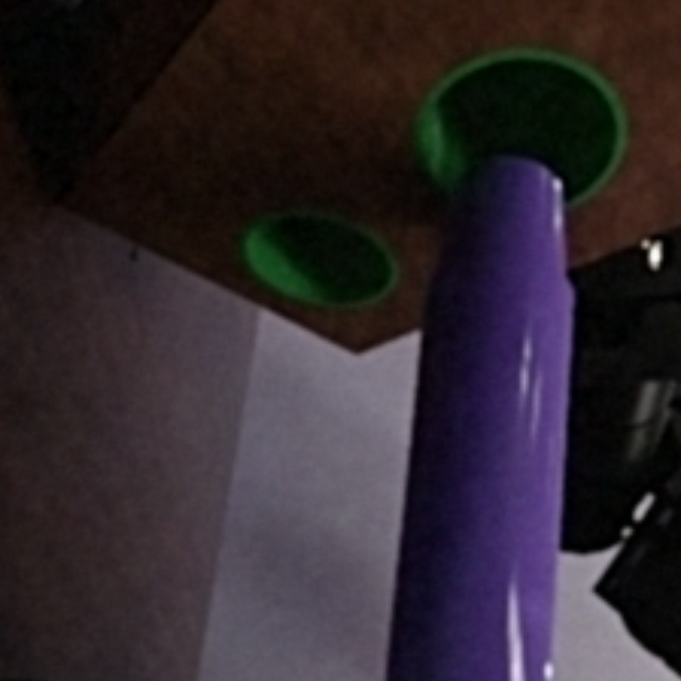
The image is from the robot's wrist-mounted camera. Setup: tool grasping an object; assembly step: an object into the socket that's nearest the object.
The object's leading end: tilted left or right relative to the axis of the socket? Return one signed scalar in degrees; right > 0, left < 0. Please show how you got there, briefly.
Leading end at (506, 196)
50 mm back along its center line: (488, 422)
If it were straight, that would be at (493, 422)
The difference has a component of 4.6 px left
At about 4.79 px/mm, that's 4.6 / 4.79 = 1.0 mm
Its rear end leans asin(1.0 / 50) = 1° that way, so its leading end points right
Final answer: 1
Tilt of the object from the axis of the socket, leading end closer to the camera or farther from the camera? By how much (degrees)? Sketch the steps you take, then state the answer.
If it were straight, the object would be seen about 53° from end-on
It's seen about 53° from end-on
Its rear end leans 53 - 53 = 0°
Final answer: 0 degrees
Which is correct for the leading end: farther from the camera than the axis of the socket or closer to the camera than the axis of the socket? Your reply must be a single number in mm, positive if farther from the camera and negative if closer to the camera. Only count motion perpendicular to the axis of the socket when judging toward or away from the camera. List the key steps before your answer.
Leading end at (506, 196), socket at (518, 148)
Gap along the axis ≈ 0.9 mm
Pushed straight in, it lands at (506, 192)
Its miss has a component of 44.0 px farther from the camera
Scale that way ≈ 3.7 px/mm
Offset = 44.0 / 3.7 = 11.9 mm
Final answer: 11.9
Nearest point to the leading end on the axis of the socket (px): (518, 152)
